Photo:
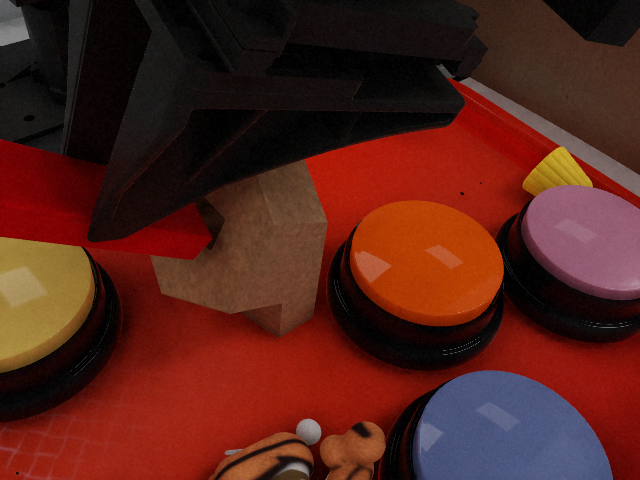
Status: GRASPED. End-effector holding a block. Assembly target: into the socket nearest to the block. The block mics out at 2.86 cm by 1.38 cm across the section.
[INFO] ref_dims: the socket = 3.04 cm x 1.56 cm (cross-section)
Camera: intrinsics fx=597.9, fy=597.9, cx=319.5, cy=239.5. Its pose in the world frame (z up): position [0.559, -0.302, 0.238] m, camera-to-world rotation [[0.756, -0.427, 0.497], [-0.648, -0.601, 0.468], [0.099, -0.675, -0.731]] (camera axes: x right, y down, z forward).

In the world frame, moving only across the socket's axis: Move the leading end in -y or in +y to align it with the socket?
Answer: +y
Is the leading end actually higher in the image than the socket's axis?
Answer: No
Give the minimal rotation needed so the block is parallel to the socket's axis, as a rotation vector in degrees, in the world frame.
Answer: [2, -10, 3]
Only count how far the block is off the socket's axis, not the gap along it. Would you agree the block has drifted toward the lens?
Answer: Yes
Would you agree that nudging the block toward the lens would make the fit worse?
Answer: Yes
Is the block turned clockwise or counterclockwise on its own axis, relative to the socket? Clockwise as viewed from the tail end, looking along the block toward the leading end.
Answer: Clockwise
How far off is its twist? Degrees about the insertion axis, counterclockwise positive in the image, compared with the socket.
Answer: -12
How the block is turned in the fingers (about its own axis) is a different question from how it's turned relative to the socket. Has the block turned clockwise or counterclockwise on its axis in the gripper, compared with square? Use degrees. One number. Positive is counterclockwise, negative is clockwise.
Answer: 1
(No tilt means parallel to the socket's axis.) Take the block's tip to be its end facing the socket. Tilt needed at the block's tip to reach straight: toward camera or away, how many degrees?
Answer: Toward, 3°
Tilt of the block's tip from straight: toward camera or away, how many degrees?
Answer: Away, 3°
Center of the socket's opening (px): (196, 213)
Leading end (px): (189, 222)
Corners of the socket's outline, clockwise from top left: (183, 175), (225, 219), (210, 251), (169, 207)
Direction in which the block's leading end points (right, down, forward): [0.57, 0.12, 0.81]
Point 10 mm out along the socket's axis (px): (176, 213)
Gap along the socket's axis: 5.6 mm
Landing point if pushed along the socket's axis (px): (200, 222)
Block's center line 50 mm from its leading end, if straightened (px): (68, 227)
